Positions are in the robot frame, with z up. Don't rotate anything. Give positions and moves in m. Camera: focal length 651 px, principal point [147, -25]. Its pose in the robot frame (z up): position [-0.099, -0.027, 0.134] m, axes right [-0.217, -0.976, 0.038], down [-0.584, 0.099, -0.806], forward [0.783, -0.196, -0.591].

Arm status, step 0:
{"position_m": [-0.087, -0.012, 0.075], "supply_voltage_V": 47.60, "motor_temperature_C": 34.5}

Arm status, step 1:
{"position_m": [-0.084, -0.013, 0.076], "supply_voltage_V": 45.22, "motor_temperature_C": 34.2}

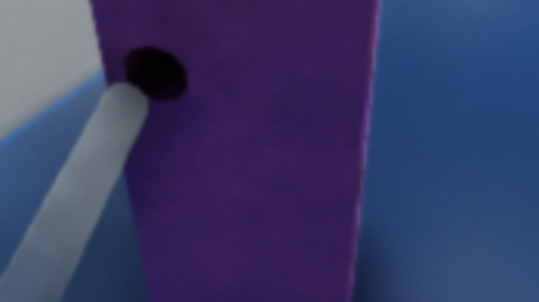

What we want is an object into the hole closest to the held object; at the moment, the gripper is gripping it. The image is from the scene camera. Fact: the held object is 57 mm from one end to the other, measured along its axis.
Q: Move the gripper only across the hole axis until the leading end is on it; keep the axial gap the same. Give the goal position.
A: [-0.086, -0.015, 0.080]
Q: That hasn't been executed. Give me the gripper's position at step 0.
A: [-0.087, -0.012, 0.075]
